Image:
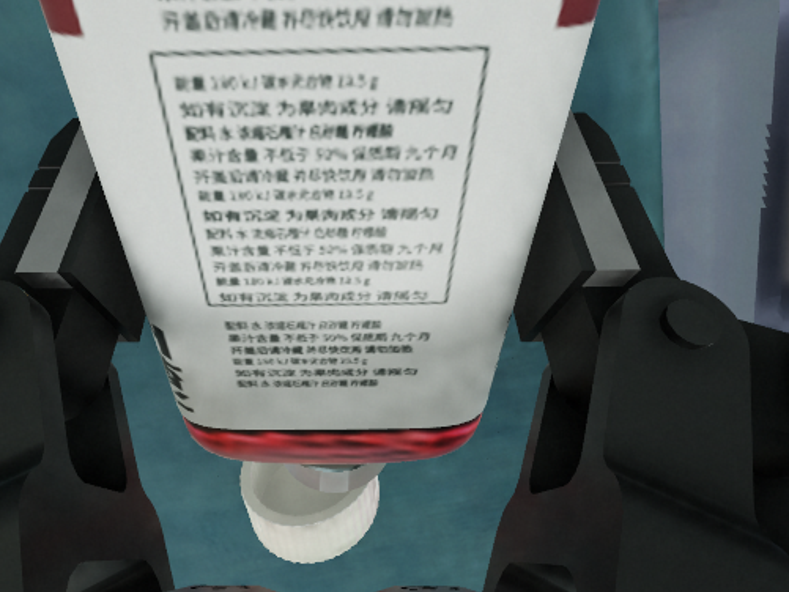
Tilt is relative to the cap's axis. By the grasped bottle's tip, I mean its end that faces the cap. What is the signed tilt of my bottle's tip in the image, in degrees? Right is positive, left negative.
-5°

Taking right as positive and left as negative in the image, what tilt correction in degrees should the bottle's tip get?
5°

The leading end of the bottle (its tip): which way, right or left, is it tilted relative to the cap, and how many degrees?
Left, 5°

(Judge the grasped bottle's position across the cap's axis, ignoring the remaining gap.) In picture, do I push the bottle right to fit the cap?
No

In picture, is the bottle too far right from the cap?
Yes

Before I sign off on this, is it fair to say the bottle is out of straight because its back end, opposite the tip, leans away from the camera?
No
